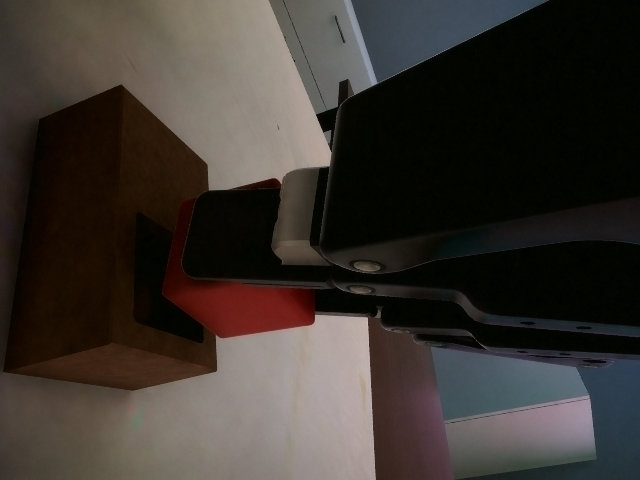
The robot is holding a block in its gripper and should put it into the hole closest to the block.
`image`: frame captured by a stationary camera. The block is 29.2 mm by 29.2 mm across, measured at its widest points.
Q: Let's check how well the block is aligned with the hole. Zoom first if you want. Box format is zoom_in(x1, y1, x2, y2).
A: zoom_in(70, 80, 340, 350)
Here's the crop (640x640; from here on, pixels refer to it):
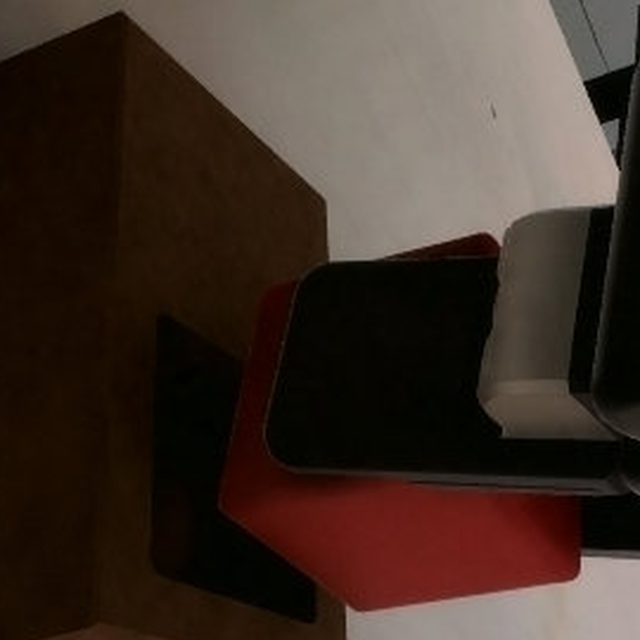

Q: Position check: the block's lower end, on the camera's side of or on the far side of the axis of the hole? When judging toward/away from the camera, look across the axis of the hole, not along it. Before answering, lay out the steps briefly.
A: Leading end at (307, 454), hole at (241, 475)
Gap along the axis ≈ 6.9 mm
Pushed straight in, it lands at (257, 469)
Its miss has a component of 17.1 px away from the camera
Scale that way ≈ 4.74 px/mm
Offset = 17.1 / 4.74 = 3.6 mm
So: Far side

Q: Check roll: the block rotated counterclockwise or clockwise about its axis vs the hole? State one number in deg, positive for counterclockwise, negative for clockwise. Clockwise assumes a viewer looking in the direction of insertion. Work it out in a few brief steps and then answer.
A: Across its leading end, its midline runs from (288, 569) to (324, 353)
Matched to the hole, that would run from (302, 576) to (312, 342)
So it's rolled about 11° clockwise
So: -11

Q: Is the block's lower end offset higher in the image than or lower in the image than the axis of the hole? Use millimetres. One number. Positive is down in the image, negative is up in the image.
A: -0.2

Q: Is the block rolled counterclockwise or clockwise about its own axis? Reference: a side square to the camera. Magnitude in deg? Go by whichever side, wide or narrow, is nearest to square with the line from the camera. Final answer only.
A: 35° clockwise

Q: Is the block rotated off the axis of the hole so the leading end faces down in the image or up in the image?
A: Up

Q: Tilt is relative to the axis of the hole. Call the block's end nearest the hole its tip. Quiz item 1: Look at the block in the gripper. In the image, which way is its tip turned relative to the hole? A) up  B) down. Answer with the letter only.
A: A

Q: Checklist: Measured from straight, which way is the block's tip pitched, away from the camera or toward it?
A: The tip is pitched 2° away from the camera.

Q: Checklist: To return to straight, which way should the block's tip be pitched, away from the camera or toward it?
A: The tip should be pitched 2° toward the camera.

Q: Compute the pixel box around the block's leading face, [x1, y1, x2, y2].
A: [208, 282, 381, 618]

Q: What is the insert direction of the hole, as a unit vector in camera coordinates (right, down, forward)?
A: [-0.93, 0.27, 0.25]

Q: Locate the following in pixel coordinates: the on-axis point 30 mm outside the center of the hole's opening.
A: (476, 406)

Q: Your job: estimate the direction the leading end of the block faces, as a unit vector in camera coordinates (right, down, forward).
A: [-0.94, 0.19, 0.28]

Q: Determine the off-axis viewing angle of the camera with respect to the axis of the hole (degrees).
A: 58

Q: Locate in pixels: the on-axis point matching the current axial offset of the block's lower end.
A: (292, 460)
